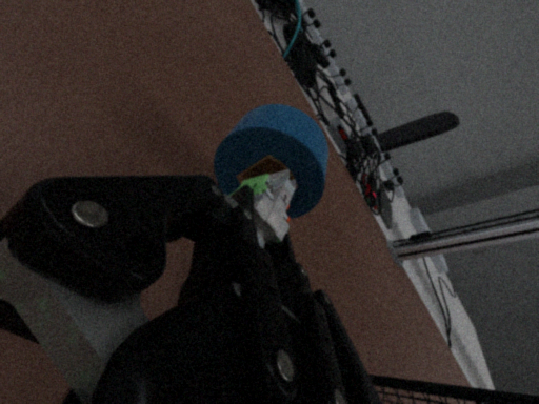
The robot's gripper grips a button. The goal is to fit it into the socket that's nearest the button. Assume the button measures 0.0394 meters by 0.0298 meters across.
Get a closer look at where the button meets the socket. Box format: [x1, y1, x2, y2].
[230, 110, 360, 240]
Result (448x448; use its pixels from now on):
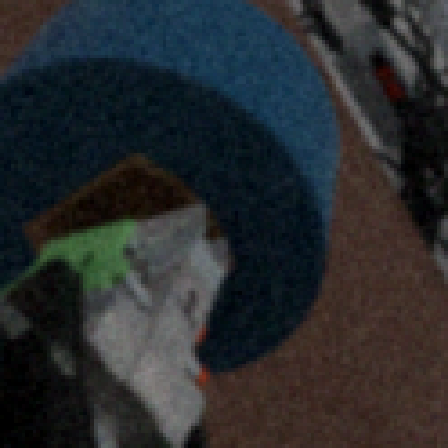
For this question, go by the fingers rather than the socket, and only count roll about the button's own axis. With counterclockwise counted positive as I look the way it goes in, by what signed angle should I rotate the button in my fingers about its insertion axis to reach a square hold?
7.4°
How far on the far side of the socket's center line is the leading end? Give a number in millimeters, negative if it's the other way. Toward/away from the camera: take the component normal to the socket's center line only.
-13
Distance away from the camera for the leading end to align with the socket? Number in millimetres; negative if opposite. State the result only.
13
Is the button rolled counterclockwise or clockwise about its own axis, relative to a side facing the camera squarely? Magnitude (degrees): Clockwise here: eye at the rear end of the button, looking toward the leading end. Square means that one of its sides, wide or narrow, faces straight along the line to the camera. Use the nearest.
clockwise, 36.0°
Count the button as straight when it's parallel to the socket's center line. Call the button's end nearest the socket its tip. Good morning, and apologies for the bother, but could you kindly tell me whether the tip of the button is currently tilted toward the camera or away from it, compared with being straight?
Toward
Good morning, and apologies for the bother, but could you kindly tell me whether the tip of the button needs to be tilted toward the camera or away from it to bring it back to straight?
Away
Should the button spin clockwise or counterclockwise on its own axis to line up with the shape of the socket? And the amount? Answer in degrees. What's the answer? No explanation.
counterclockwise, 8.8°
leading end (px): (153, 238)
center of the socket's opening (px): (126, 246)
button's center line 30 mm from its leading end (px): (99, 337)
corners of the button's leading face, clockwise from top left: (84, 236), (205, 201), (229, 240), (109, 269)
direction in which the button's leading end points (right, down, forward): [0.36, -0.70, 0.61]
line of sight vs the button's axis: 46.3°
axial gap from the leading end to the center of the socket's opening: 9 mm
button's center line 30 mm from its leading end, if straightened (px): (116, 333)
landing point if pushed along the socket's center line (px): (162, 215)
